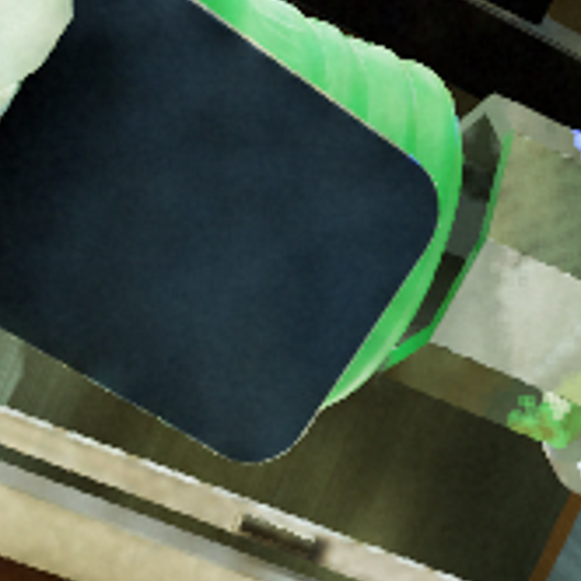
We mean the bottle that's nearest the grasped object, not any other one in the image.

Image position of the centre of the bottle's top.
[436, 233]
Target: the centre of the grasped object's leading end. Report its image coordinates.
[369, 251]
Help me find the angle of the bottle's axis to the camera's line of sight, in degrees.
73°
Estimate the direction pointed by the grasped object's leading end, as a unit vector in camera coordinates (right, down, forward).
[0.84, 0.34, 0.42]
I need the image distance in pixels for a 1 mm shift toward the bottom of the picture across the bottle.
14.7
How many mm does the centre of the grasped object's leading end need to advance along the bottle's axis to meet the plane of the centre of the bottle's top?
3 mm
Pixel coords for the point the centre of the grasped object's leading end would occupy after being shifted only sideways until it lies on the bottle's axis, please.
[395, 215]
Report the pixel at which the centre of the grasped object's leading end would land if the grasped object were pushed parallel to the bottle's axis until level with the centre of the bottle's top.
[409, 269]
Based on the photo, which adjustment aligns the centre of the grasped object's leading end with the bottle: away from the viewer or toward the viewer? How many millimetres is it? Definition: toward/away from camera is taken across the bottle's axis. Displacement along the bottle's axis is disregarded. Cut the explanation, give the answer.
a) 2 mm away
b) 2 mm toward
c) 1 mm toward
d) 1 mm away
b
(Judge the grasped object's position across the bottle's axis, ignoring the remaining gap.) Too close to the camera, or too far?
Too far.
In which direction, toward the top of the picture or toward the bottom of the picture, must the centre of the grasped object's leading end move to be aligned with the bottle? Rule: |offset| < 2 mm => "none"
Up
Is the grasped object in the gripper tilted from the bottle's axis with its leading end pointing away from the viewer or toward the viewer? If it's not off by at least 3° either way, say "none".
Away
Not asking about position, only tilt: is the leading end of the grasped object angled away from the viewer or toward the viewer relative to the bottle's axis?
Away
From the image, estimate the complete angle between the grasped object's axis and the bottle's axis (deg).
7°
